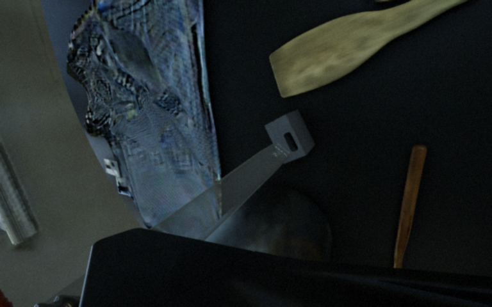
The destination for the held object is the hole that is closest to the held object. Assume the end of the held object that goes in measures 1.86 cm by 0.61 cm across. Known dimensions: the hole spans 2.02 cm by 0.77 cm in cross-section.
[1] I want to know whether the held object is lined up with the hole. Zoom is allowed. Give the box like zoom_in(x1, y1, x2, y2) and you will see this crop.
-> zoom_in(230, 110, 330, 210)
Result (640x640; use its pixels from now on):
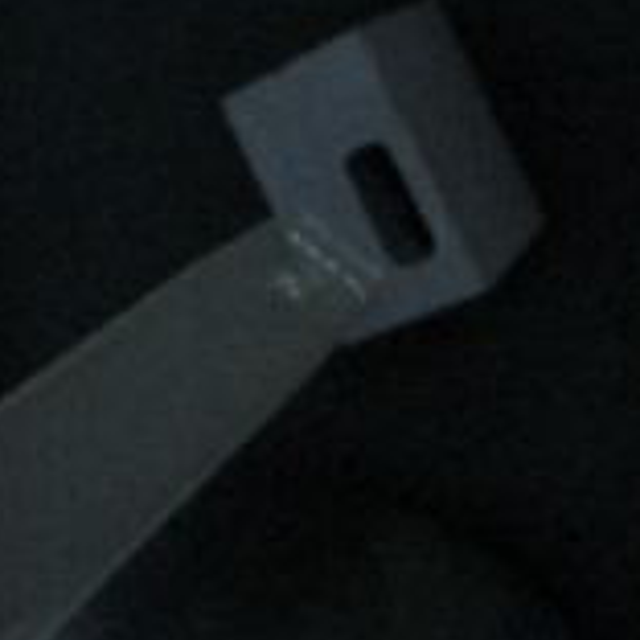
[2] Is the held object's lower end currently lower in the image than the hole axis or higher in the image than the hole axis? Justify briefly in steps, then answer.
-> Leading end at [332, 253], hole at [389, 205]
Gap along the axis ≈ 19.2 mm
Pushed straight in, it lands at [374, 220]
Its miss has a component of 16.3 px toward the bottom of the picture
Scale that way ≈ 6.35 px/mm
Offset = 16.3 / 6.35 = 2.6 mm
Final answer: Lower
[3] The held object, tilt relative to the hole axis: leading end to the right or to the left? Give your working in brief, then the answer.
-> Leading end at [332, 253]
50 mm back along its center line: [211, 349]
If it were straight, that would be at [182, 371]
The difference has a component of 27.7 px to the right
At about 8.46 px/mm, that's 27.7 / 8.46 = 3.3 mm
Its rear end leans asin(3.3 / 50) = 4° that way, so its leading end points to the left
Final answer: Left
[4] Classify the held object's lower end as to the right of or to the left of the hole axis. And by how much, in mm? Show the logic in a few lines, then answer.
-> Leading end at [332, 253], hole at [389, 205]
Gap along the axis ≈ 19.2 mm
Pushed straight in, it lands at [374, 220]
Its miss has a component of 14.6 px to the left
Scale that way ≈ 6.45 px/mm
Offset = 14.6 / 6.45 = 2.3 mm
Final answer: 2.3 mm left
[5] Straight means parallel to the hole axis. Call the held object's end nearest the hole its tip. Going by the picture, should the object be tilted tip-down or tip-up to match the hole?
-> tip-up
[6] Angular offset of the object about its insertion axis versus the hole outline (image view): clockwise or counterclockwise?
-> counterclockwise
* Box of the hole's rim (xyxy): [346, 142, 434, 267]
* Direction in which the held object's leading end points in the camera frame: [0.41, -0.23, 0.88]
